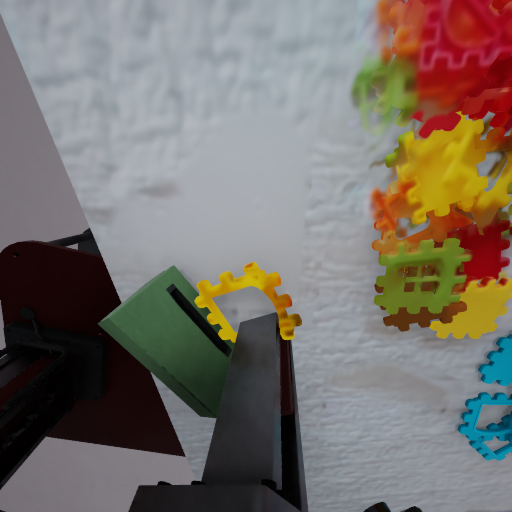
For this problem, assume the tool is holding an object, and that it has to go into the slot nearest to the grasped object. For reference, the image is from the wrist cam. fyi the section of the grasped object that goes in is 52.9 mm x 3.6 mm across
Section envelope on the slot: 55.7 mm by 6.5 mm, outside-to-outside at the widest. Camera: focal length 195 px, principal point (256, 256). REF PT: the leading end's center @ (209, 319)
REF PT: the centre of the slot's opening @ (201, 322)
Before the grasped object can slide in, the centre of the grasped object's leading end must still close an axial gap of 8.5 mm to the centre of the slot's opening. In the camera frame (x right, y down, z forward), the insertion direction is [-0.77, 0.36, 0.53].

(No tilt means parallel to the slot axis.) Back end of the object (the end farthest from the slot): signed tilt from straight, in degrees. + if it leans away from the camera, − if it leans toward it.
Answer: 11.6°
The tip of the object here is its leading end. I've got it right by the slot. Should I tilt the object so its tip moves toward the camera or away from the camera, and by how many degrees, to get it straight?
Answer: Tip away from the camera, 11.6°
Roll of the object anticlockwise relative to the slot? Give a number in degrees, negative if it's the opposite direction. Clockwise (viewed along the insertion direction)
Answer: 0.9
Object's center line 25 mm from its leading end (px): (243, 311)
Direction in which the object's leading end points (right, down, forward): [-0.88, 0.32, 0.36]
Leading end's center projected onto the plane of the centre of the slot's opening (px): (200, 322)
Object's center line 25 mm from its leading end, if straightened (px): (238, 311)
